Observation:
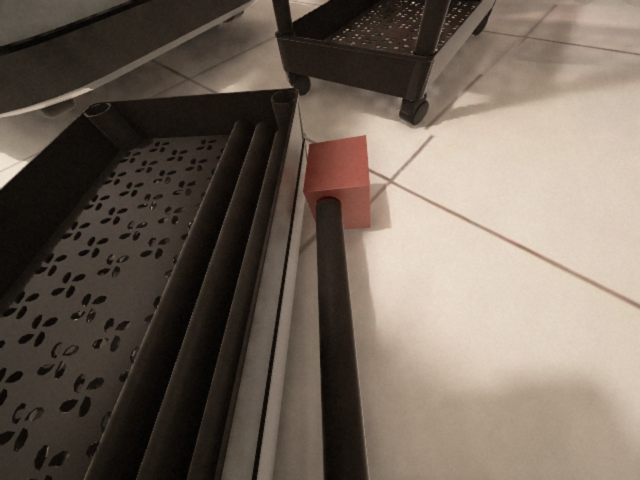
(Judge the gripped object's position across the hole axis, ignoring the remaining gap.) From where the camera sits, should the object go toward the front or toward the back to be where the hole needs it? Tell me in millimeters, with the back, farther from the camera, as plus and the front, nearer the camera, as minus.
+4.5 mm
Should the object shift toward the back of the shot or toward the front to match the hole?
Toward the back
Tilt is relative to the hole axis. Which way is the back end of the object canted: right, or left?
It's canted right.
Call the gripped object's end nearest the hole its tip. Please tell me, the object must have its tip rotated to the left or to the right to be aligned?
To the right.
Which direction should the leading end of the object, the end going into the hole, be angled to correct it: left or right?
right
